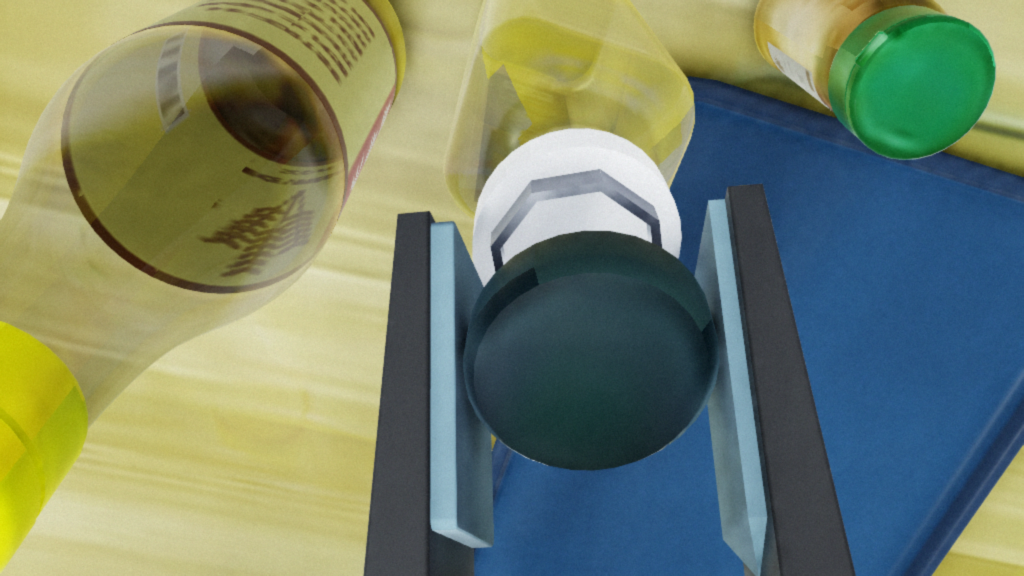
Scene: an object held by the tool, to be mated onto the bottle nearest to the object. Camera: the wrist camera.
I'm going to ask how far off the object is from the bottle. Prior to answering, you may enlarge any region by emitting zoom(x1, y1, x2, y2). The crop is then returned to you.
zoom(430, 90, 820, 480)
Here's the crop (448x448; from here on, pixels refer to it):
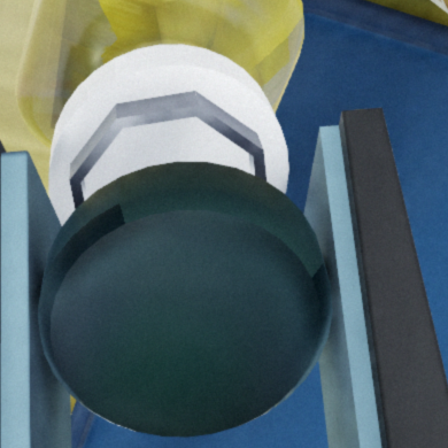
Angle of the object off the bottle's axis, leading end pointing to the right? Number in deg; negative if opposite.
3
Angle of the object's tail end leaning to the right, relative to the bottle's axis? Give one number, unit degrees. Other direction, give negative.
-3
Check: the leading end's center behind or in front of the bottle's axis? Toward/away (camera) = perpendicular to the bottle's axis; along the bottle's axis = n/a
Behind
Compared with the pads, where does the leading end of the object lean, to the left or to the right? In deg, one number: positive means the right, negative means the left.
0
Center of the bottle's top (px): [171, 201]
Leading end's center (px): [182, 288]
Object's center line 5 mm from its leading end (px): [182, 311]
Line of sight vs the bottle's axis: 26 degrees
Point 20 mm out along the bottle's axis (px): [182, 277]
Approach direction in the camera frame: [0.01, -0.45, 0.89]
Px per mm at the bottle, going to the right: 7.7
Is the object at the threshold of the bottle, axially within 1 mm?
No
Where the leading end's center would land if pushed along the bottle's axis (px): [171, 214]
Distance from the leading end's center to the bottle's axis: 1.9 mm
